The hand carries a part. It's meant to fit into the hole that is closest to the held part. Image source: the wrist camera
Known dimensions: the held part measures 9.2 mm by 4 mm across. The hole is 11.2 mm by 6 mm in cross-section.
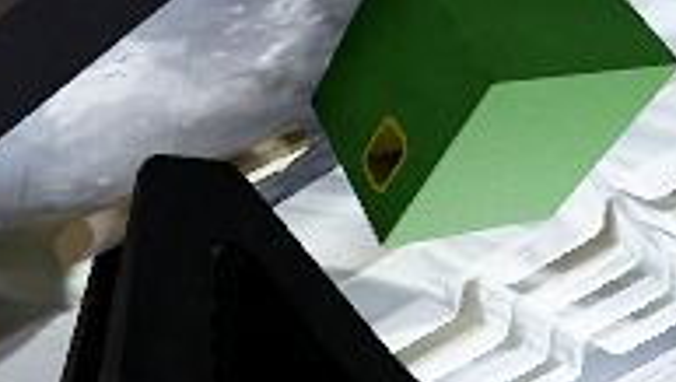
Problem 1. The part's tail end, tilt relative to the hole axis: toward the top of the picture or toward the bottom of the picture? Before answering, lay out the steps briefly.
Leading end at [288, 146]
30 mm back along its center line: [152, 206]
If it were straight, that would be at [110, 168]
The difference has a component of 42.4 px toward the bottom of the picture
At about 7.37 px/mm, that's 42.4 / 7.37 = 5.8 mm
Its tail end leans asin(5.8 / 30) = 11° that way, so its leading end points toward the top of the picture
=> Down

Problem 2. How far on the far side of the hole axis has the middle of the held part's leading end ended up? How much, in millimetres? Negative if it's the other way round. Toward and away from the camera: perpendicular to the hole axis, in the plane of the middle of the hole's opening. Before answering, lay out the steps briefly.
Leading end at [288, 146], hole at [384, 154]
Gap along the axis ≈ 13.6 mm
Pushed straight in, it lands at [361, 137]
Its miss has a component of 19.8 px further from the camera
Scale that way ≈ 3.38 px/mm
Offset = 19.8 / 3.38 = 5.9 mm
=> 5.9

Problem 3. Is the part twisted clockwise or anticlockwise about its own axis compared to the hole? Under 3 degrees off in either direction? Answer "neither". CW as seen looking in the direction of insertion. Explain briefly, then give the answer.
Across its leading end, its midline runs from [282, 135] to [295, 157]
Matched to the hole, that would run from [280, 137] to [297, 156]
So it's rolled about 10° clockwise
=> Clockwise

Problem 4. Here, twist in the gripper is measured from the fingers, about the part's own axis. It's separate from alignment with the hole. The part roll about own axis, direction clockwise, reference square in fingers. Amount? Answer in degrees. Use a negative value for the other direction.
6

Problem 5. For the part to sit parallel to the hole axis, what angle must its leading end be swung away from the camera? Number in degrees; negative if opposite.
-20

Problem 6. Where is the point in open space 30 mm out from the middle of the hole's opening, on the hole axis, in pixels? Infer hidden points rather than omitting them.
[213, 178]
